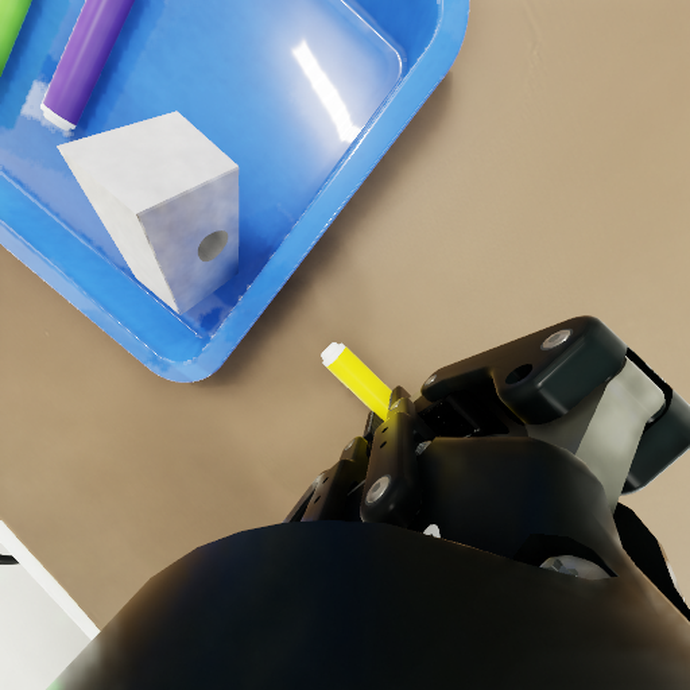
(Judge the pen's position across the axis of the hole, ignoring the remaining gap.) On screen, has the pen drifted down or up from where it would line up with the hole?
Down
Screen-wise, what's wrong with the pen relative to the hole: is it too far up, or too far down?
It's too far down on the screen.
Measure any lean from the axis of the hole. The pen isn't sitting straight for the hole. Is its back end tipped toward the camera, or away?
Away
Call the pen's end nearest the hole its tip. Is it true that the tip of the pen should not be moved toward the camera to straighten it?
Yes
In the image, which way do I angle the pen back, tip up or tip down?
Tip down
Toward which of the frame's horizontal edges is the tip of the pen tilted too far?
Toward the top edge
